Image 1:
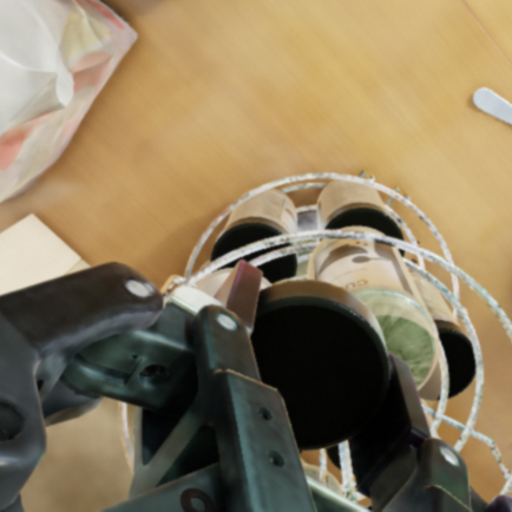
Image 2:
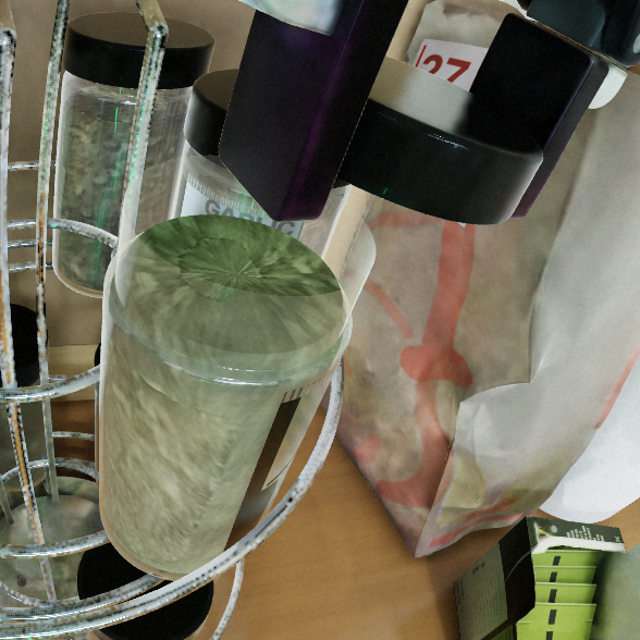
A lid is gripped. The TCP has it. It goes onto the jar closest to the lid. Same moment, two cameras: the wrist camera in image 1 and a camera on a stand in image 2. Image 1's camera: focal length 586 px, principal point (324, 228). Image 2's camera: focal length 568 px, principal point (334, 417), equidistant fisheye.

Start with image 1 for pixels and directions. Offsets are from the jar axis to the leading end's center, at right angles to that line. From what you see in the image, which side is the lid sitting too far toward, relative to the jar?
The left

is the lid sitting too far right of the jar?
no

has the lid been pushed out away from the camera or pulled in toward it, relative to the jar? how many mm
pulled in toward the camera, 15.7 mm

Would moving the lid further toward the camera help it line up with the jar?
No
